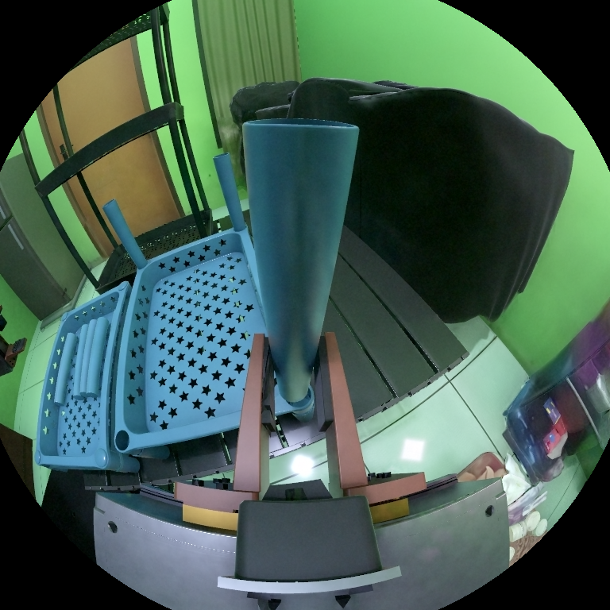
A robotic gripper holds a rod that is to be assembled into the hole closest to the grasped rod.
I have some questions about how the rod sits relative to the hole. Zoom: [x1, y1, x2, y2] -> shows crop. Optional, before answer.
[230, 350, 340, 460]
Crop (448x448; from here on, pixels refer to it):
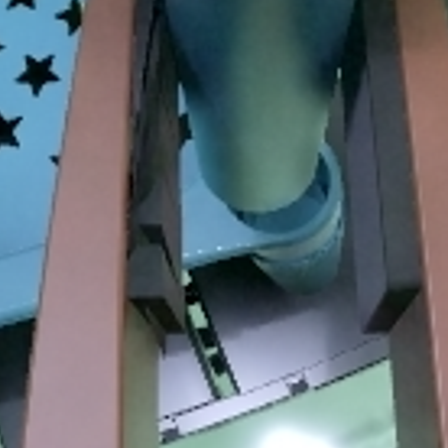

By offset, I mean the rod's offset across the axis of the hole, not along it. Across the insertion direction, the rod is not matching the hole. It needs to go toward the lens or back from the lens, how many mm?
Back from the lens, 5.6 mm.

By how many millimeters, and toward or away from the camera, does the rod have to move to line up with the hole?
5.6 mm away from the camera.

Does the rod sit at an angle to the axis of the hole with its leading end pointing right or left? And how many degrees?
left, 7°

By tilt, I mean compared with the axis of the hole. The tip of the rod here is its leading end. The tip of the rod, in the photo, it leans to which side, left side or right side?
left
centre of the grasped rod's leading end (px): (257, 159)
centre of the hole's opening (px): (275, 180)
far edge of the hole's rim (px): (258, 134)
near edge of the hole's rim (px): (293, 229)
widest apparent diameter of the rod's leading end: 118 px
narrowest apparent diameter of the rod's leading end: 108 px
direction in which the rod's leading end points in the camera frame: [-0.05, 0.65, 0.76]
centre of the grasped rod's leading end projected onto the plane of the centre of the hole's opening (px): (277, 211)
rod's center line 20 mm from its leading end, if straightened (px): (238, 109)
